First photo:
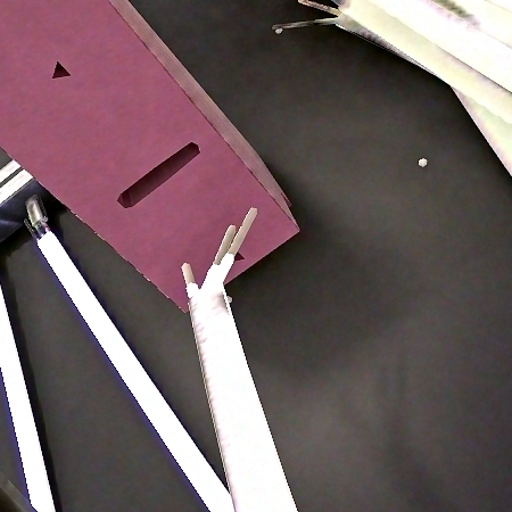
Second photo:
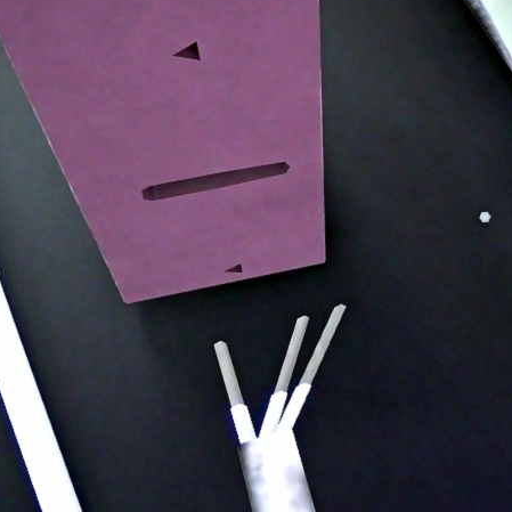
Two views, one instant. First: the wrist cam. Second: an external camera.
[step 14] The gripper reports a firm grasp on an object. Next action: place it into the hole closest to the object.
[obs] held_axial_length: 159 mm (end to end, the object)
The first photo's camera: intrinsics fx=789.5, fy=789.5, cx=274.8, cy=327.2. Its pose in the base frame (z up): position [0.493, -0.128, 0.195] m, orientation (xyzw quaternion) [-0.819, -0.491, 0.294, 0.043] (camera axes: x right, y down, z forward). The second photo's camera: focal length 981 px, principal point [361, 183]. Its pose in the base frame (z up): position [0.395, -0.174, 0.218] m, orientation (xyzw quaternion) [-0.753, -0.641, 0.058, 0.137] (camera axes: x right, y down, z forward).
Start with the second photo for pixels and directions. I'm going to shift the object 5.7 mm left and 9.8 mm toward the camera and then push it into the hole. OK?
Not yet. Swing the object's rear end 5° left and 13° away from the camera, pivoting on its leading end. Then make that move, and push it straight in.
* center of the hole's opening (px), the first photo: [159, 175]
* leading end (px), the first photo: [219, 238]
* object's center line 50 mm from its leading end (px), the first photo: [258, 334]
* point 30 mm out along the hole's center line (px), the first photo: [180, 241]
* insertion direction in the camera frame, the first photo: [-0.27, -0.64, 0.72]
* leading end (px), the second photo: [281, 326]
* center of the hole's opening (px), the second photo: [216, 180]
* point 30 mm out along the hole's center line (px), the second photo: [248, 341]
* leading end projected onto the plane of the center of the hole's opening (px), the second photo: [254, 201]
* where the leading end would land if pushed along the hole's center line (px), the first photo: [199, 186]
